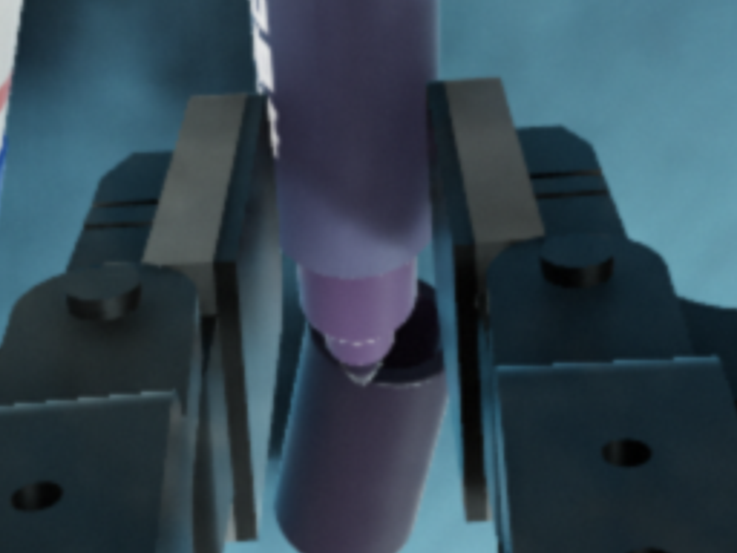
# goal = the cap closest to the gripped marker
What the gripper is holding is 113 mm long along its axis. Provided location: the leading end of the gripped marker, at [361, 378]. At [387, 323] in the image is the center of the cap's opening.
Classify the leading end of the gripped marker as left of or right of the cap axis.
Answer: Left

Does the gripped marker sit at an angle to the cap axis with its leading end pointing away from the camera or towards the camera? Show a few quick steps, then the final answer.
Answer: If it were straight, the gripped marker would be seen about 44° from end-on
It's seen about 37° from end-on
Its tail end leans 44 - 37 = 7° towards the camera, so its leading end points away from the camera
Final answer: Away

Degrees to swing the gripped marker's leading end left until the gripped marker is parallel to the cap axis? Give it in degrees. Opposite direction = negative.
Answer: 9

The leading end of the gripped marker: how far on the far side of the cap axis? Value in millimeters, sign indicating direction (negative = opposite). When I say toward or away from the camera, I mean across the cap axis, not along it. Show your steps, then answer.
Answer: Leading end at [361, 378], cap at [387, 323]
Gap along the axis ≈ 0.8 mm
Pushed straight in, it lands at [360, 384]
Its miss has a component of 64.7 px towards the camera
Scale that way ≈ 6.79 px/mm
Offset = 64.7 / 6.79 = 9.5 mm
Final answer: -9.5
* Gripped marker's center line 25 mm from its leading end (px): [354, 218]
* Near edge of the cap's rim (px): [377, 365]
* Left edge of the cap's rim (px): [331, 311]
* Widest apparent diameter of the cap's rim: 113 px
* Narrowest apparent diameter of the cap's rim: 82 px
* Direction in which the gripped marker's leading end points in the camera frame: [-0.01, 0.80, 0.60]
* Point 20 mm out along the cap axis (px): [418, 188]
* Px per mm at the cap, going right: 9.0
